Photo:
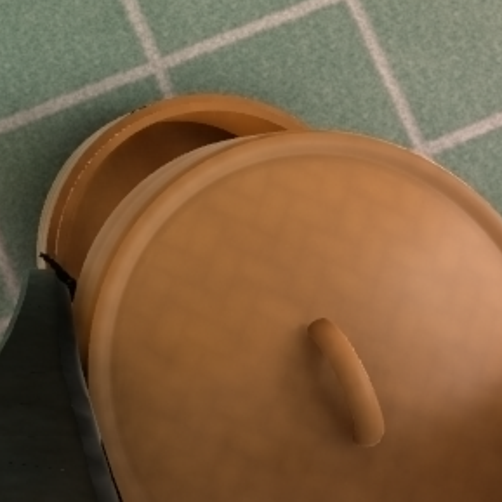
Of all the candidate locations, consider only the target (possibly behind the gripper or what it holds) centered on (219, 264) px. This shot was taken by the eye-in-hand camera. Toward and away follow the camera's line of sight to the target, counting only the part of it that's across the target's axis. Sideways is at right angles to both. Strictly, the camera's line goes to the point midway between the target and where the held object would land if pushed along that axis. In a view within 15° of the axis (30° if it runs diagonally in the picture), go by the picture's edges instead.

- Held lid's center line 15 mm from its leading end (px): (319, 367)
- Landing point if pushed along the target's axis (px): (231, 317)
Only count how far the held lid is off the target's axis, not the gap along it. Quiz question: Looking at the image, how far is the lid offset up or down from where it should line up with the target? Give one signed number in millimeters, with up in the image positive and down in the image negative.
-7.7 mm
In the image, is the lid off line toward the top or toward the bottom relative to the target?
Toward the bottom
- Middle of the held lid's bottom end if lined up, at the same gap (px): (261, 279)
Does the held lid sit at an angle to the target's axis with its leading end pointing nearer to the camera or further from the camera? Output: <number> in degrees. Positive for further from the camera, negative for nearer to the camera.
+1
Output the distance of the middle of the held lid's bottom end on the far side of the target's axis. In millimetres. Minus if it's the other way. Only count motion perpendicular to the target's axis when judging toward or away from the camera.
+5.3
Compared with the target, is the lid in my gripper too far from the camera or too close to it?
It's too far from the camera.
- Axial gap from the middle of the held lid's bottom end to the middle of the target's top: 19.3 mm
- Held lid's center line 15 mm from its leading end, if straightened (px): (321, 367)
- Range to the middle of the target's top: 14.0 cm
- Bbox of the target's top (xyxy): [55, 101, 383, 436]
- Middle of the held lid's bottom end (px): (275, 342)
